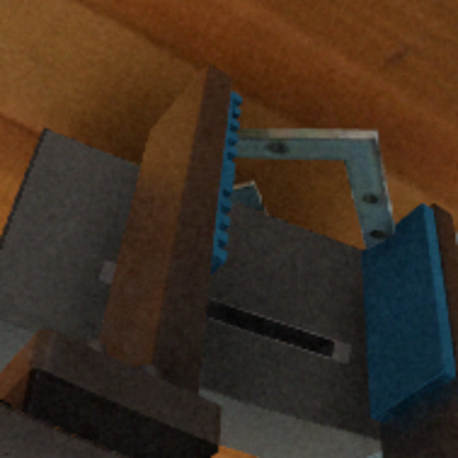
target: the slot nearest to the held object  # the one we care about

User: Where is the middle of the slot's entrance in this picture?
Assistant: (229, 315)
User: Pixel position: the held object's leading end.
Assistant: (280, 202)
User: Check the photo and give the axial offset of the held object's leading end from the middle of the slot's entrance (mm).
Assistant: 20 mm
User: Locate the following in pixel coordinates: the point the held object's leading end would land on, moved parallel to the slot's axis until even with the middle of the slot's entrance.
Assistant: (249, 236)
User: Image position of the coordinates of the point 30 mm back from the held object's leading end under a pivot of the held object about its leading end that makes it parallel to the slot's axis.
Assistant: (338, 140)
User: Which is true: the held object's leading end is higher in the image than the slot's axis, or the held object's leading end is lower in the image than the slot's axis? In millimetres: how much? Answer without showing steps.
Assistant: higher, 21 mm
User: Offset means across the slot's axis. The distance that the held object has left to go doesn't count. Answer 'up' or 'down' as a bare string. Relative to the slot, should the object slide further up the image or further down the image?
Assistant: down
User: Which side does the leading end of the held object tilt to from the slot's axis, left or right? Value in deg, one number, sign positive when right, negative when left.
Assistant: -10
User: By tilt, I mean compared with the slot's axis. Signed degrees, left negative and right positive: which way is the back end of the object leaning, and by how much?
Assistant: +10°
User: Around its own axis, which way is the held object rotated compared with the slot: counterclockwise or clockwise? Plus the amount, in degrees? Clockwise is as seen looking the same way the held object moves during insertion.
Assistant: clockwise, 1°
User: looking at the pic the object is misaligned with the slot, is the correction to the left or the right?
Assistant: to the left
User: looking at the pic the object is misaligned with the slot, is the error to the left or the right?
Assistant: to the right
